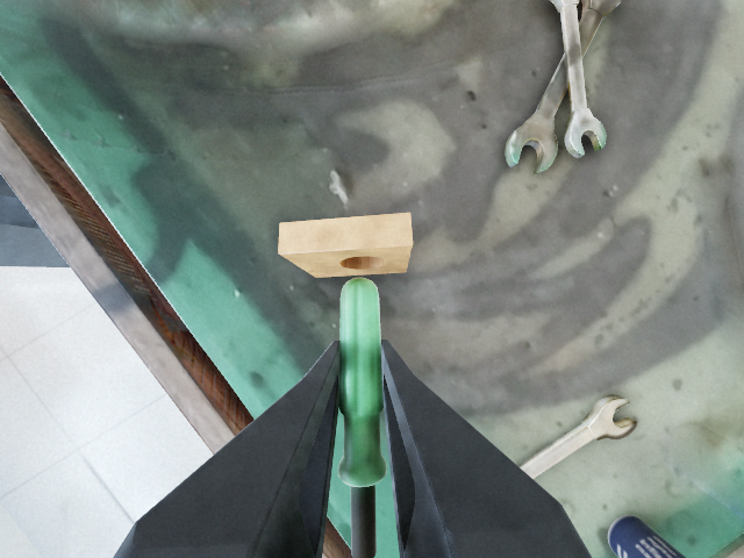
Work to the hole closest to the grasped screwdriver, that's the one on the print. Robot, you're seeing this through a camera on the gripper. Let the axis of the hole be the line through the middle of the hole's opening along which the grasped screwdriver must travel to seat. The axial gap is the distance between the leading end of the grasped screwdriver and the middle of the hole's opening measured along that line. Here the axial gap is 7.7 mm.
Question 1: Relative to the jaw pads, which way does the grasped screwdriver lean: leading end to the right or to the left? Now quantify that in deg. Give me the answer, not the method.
left, 1 degree
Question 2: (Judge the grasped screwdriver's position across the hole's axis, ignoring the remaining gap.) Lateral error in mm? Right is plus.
-2.0 mm
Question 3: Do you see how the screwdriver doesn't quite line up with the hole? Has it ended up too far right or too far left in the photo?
It's ended up too far left.
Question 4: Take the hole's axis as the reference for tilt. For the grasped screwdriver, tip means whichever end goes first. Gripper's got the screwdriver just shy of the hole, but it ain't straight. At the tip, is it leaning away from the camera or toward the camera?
Away
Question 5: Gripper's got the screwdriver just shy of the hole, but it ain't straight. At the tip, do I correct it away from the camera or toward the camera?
Toward
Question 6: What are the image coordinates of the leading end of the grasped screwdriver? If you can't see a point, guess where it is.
x=359, y=279
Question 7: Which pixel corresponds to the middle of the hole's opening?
x=363, y=263
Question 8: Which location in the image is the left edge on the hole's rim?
x=339, y=264
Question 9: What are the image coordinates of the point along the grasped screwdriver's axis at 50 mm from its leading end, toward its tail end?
x=361, y=384
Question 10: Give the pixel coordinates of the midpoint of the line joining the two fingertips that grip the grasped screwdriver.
x=360, y=349
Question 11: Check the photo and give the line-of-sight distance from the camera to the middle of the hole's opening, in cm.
11.7 cm
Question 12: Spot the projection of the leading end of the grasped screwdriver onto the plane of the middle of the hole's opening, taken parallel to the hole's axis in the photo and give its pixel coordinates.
x=359, y=265
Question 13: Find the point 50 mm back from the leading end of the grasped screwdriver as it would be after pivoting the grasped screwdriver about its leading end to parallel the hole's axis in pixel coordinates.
x=362, y=382
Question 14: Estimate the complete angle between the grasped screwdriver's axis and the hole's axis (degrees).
7 degrees
